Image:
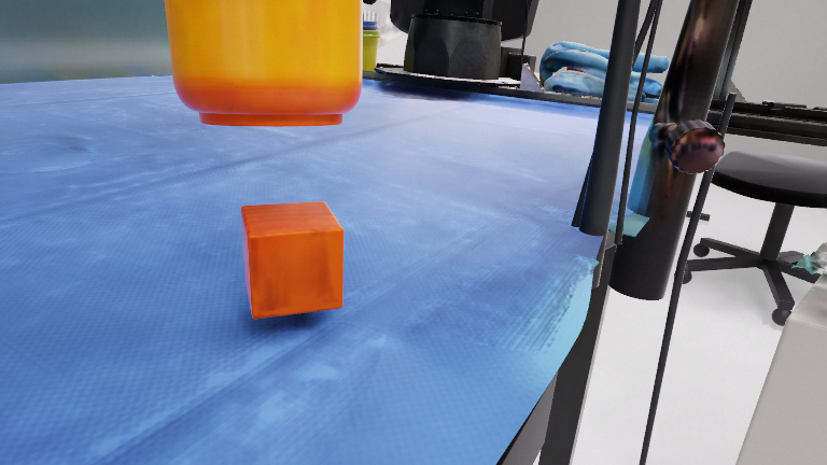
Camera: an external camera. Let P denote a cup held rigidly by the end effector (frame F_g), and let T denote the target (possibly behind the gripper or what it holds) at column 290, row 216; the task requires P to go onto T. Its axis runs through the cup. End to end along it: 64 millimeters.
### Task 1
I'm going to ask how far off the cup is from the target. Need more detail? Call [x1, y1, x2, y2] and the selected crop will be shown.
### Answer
[130, 0, 500, 370]
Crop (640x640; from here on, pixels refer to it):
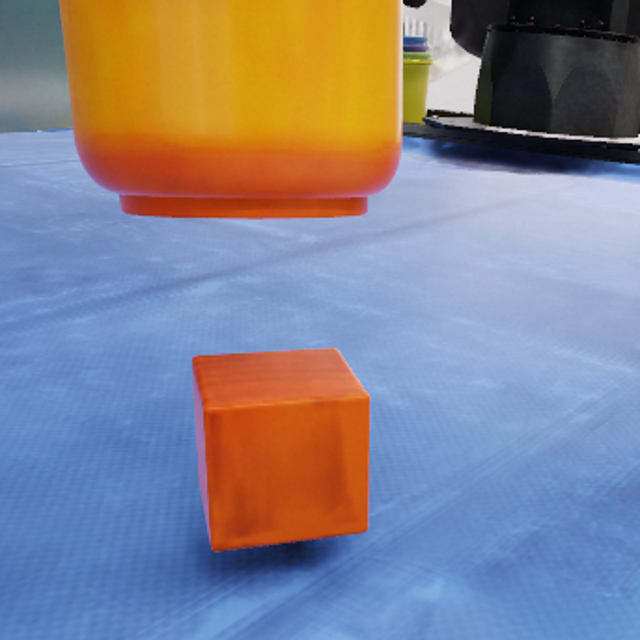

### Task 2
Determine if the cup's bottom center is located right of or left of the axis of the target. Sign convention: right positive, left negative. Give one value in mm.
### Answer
-3.7

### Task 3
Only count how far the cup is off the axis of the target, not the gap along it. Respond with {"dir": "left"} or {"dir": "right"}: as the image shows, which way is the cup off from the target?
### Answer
{"dir": "left"}

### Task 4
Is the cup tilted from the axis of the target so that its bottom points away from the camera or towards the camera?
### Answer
Towards

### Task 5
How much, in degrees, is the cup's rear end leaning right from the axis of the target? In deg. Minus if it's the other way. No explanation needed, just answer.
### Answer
-1

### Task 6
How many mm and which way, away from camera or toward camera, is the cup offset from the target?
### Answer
8.1 mm away from the camera.

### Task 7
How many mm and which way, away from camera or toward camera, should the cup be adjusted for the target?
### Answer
8.1 mm toward the camera.
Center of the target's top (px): [277, 373]
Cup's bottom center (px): [248, 212]
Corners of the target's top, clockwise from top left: [189, 354], [338, 345], [373, 394], [201, 408]
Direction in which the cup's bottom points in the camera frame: [-0.02, 0.97, 0.24]
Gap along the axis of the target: 24.8 mm
